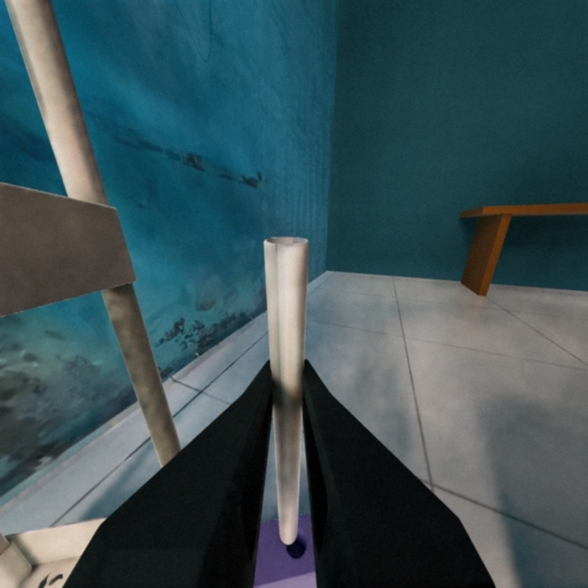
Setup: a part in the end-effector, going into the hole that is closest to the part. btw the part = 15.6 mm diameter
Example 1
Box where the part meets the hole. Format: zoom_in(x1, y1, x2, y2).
zoom_in(220, 448, 360, 588)
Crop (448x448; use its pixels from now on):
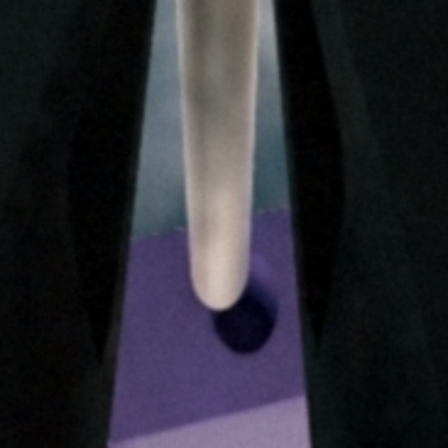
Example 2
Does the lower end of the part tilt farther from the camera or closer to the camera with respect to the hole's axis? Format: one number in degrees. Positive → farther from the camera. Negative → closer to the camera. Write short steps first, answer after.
If it were straight, the part would be seen about 22° from end-on
It's seen about 15° from end-on
Its tail end leans 22 - 15 = 7° closer to the camera, so its lower end points farther from the camera
=> 7
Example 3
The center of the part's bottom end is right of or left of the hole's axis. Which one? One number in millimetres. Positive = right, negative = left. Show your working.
Lower end at (219, 264), hole at (244, 299)
Gap along the axis ≈ 24.9 mm
Pushed straight in, it lands at (220, 315)
Its miss has a component of 23.6 px left
Scale that way ≈ 3.51 px/mm
Offset = 23.6 / 3.51 = 6.7 mm
=> -6.7
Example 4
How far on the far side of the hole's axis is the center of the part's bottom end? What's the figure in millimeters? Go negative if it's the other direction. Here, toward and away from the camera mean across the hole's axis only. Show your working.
Lower end at (219, 264), hole at (244, 299)
Gap along the axis ≈ 24.9 mm
Pushed straight in, it lands at (220, 315)
Its miss has a component of 15.0 px closer to the camera
Scale that way ≈ 5.3 px/mm
Offset = 15.0 / 5.3 = 2.8 mm
=> -2.8
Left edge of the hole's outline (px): (209, 300)
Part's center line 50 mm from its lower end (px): (219, 178)
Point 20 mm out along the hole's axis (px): (244, 259)
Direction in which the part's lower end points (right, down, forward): [-0.01, 0.91, 0.42]
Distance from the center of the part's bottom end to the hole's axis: 7.3 mm
